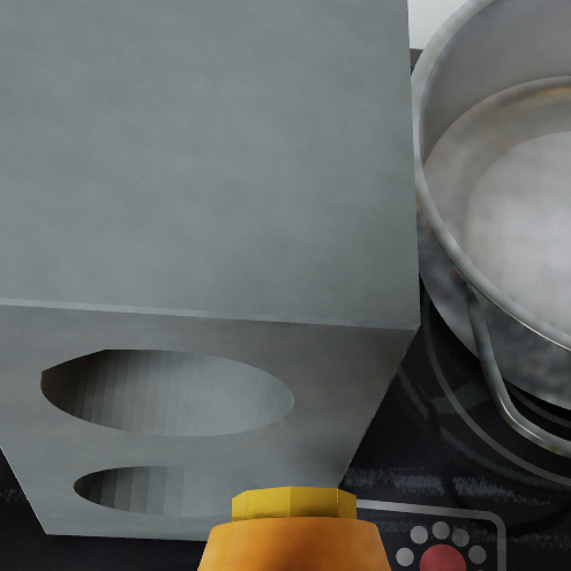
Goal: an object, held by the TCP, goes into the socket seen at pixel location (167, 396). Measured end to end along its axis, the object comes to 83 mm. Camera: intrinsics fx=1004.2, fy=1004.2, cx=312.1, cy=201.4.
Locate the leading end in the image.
(294,495)
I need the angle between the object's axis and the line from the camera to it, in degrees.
81
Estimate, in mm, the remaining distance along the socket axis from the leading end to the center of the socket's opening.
12.8 mm
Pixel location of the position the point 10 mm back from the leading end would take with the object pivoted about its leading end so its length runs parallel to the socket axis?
(292,564)
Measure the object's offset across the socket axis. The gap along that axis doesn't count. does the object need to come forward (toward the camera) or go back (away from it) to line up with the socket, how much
forward, 5.4 mm
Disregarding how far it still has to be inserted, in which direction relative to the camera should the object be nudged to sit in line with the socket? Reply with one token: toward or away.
toward
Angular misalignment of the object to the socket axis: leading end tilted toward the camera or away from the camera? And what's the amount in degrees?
5° toward
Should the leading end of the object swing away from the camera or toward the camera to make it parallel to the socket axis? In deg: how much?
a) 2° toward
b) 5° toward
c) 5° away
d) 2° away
c
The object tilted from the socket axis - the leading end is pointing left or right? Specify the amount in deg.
2° left
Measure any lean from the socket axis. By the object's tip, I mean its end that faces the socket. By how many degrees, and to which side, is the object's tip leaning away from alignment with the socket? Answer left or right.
2 degrees, left
